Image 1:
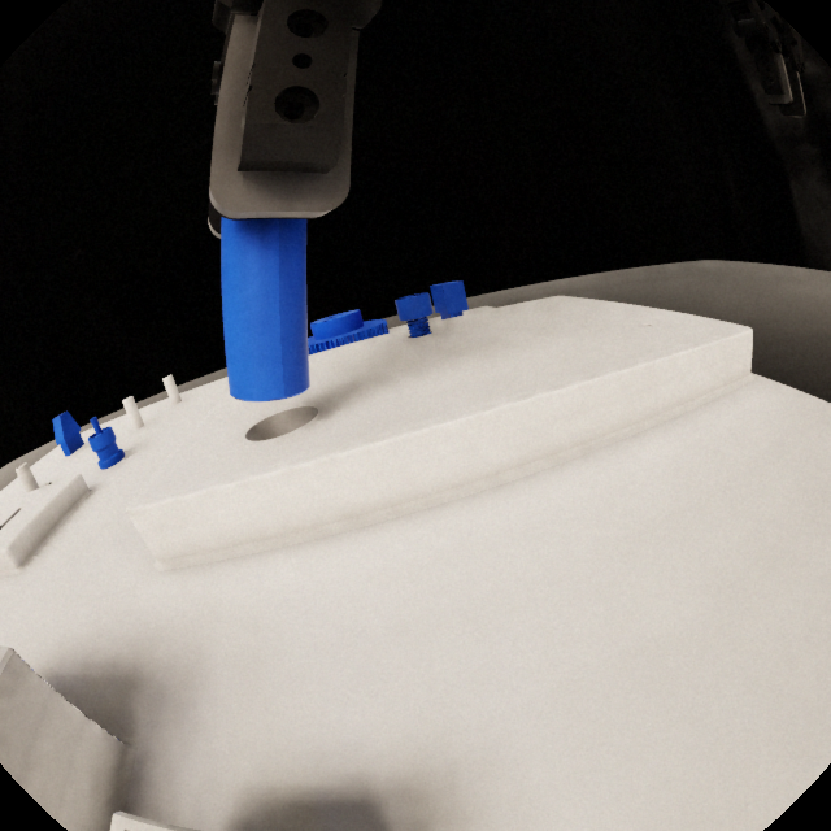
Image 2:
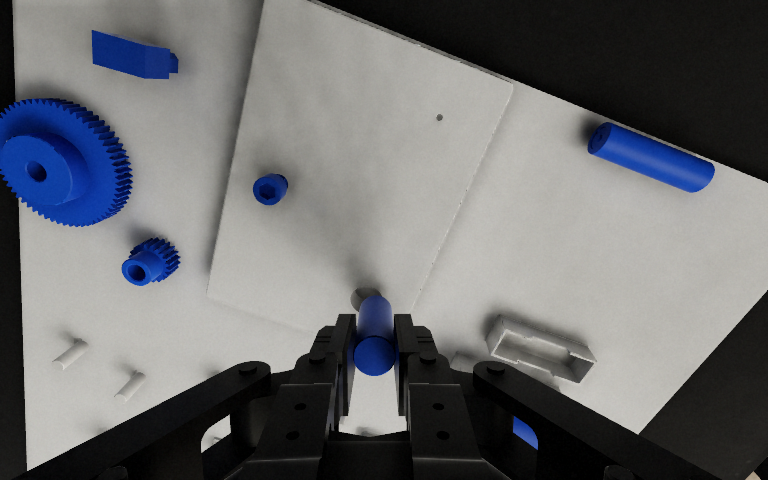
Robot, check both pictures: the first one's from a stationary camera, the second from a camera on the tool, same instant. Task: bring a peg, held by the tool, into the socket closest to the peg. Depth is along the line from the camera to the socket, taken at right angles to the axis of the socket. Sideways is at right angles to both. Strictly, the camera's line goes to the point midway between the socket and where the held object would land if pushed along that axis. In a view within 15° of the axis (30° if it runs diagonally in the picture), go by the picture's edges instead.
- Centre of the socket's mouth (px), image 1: (281, 422)
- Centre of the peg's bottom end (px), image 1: (270, 390)
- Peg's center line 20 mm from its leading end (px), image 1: (264, 286)
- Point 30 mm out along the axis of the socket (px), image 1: (238, 286)
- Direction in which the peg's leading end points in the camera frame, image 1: [-0.02, 0.94, 0.33]
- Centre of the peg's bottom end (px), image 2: (375, 310)
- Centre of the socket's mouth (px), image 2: (366, 300)
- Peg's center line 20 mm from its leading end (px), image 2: (375, 326)
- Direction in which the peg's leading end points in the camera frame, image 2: [-0.01, -0.16, 0.99]
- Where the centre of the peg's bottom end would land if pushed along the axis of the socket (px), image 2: (377, 301)
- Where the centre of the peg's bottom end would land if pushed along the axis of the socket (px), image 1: (284, 429)
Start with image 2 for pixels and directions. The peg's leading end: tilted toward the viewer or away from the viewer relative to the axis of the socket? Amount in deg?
14° away
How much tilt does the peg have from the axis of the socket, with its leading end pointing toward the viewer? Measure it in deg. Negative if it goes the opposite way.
-14
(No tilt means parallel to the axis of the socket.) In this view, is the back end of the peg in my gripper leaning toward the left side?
No
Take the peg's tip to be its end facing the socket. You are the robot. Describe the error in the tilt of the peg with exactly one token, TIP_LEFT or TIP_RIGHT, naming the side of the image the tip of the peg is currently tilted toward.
TIP_LEFT
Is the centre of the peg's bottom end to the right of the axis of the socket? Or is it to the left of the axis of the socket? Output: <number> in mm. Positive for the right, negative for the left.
5.5
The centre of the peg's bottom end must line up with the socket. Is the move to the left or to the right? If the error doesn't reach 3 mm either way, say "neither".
Left
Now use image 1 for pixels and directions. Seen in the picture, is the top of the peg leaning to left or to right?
right
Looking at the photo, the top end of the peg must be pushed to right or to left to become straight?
left
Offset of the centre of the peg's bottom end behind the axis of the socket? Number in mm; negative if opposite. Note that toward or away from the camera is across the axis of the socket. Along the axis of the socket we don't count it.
-5.6
